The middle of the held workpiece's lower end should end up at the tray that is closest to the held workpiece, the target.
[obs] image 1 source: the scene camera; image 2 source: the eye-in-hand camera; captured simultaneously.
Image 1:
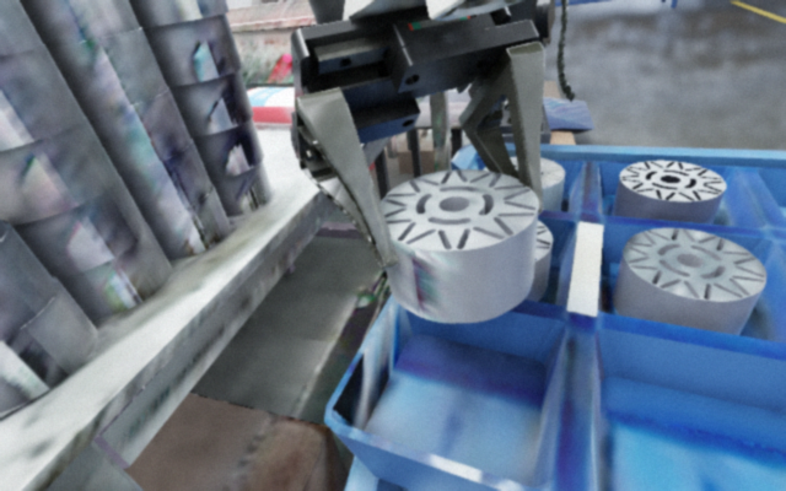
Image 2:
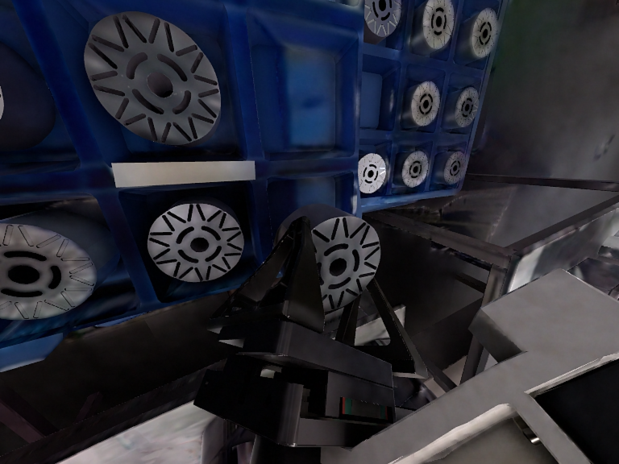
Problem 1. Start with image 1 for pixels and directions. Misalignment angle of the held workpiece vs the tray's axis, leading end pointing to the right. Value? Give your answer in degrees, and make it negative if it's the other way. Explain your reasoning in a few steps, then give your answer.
Leading end at (458, 271)
30 mm back along its center line: (455, 223)
If it were straight, that would be at (456, 223)
The difference has a component of 1.1 px to the left
At about 2.1 px/mm, that's 1.1 / 2.1 = 0.5 mm
Its rear end leans asin(0.5 / 30) = 1° that way, so its leading end points to the right
Answer: 1

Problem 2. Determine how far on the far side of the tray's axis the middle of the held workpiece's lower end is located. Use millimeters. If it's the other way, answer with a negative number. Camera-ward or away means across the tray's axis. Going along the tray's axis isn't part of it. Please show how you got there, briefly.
Image 1: leading end at (458, 271), tray at (455, 366)
Image 2: leading end at (314, 245), tray at (315, 222)
Let g be the gap along the axis, d the offset away from image 1's camera, and s the offset to the right in image 1
s ≈ 4.1 mm
In image 1 it looks 47.8 mm out along the axis: 0.62 g + 0.79 d - 0.01 s = 47.8
In image 2 it looks 10.5 mm out along the axis: 0.49 g - 0.48 d - 0.73 s = 10.5
Solving: g = 49.1 mm, d = 22.0 mm
Answer: 22.0

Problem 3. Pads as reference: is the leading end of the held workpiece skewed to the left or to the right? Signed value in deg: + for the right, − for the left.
1

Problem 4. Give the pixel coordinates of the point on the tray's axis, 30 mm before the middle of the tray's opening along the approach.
(453, 328)

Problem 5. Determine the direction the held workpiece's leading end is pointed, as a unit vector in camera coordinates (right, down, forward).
[0.14, 0.81, 0.56]

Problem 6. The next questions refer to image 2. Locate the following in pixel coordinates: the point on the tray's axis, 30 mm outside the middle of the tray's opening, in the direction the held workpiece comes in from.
(327, 231)

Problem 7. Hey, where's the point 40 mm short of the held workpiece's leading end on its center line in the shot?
(337, 266)

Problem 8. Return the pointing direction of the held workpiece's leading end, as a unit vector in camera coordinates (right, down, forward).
[-0.39, -0.33, 0.86]

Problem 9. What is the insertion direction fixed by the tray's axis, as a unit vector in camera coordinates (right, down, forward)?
[-0.39, -0.31, 0.87]

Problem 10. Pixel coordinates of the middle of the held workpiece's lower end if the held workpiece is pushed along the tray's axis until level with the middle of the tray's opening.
(296, 228)

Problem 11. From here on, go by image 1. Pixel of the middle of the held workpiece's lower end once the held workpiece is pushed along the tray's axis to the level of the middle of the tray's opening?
(461, 335)
